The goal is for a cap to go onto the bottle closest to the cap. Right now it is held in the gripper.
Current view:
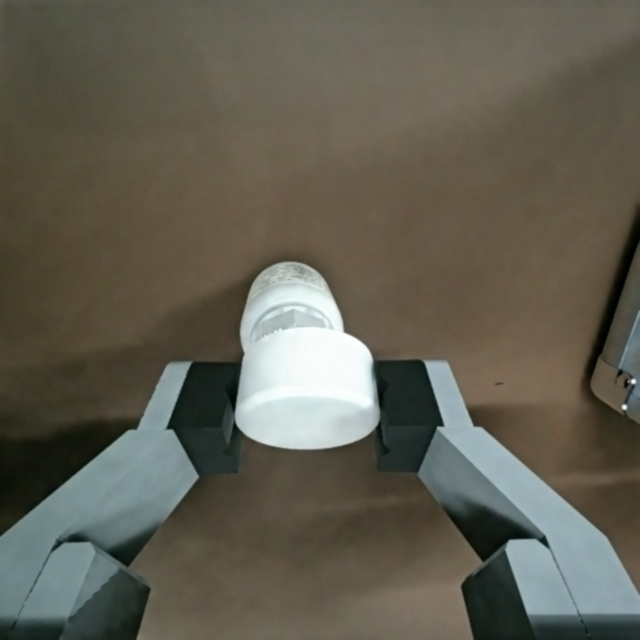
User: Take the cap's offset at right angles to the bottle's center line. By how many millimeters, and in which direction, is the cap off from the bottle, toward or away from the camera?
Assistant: 6.2 mm toward the camera
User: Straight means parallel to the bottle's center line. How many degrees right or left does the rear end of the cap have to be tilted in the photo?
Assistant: 6° right.
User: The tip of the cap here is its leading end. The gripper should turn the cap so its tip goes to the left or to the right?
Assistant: So the tip goes to the left.
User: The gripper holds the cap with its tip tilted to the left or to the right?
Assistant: The tip is tilted to the right.
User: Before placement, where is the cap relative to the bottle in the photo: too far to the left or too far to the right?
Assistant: It's too far to the right.
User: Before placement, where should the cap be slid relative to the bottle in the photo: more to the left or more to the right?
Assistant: It should be slid more to the left.
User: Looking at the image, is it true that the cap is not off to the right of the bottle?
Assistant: No
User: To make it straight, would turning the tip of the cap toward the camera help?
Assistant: No
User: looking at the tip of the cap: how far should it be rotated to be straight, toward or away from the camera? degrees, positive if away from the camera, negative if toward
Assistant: +27°
